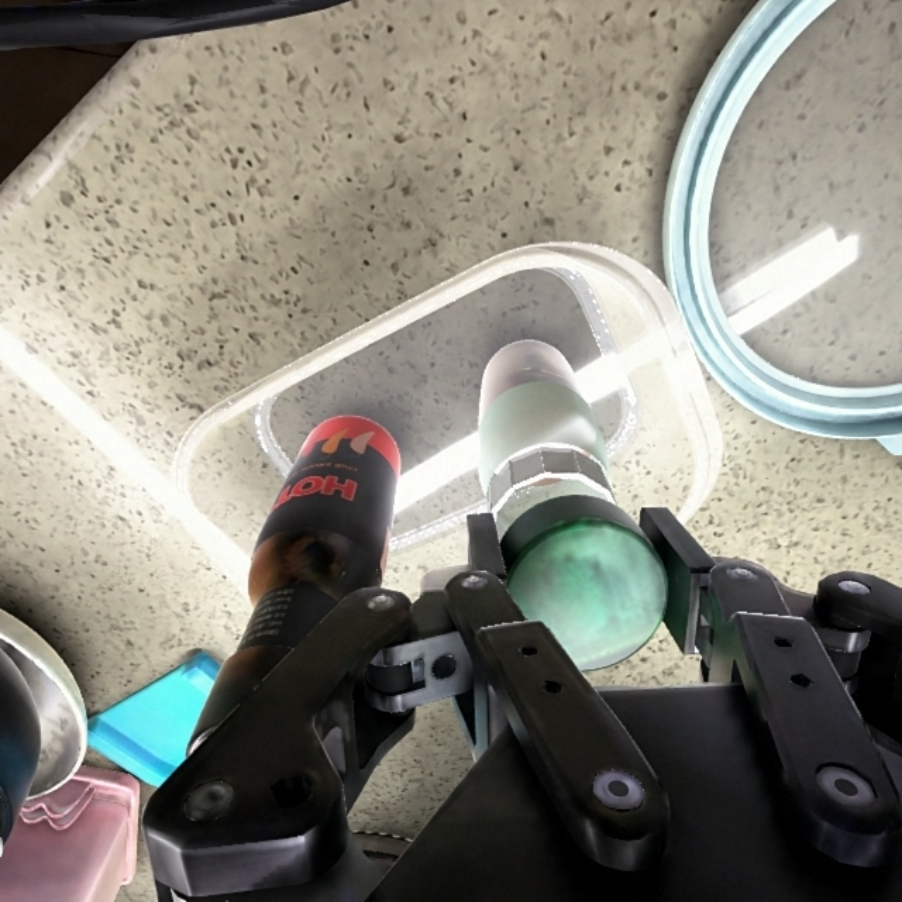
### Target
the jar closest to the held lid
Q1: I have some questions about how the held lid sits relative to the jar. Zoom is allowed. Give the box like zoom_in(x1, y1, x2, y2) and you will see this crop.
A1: zoom_in(350, 380, 670, 700)
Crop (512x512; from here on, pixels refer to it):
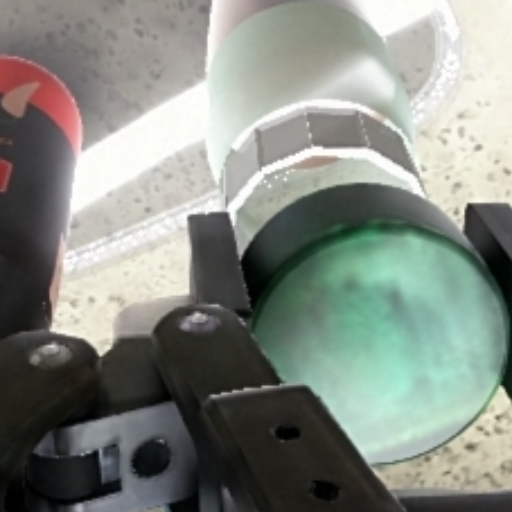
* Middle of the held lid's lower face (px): (354, 299)
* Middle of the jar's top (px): (327, 237)
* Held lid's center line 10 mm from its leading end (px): (366, 329)
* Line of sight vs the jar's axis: 37.0°
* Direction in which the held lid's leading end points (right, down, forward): [-0.01, -0.29, 0.96]
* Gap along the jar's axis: 8.2 mm
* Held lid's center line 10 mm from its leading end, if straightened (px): (363, 340)
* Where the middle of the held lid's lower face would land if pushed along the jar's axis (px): (347, 268)
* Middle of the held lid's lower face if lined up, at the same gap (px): (333, 267)
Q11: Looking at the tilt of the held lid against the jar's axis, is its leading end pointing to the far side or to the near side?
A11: Far side
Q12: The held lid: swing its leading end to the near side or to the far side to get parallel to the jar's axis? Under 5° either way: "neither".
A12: Near side
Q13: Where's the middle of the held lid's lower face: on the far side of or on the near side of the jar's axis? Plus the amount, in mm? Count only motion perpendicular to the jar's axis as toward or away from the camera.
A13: 7.3 mm to the far side
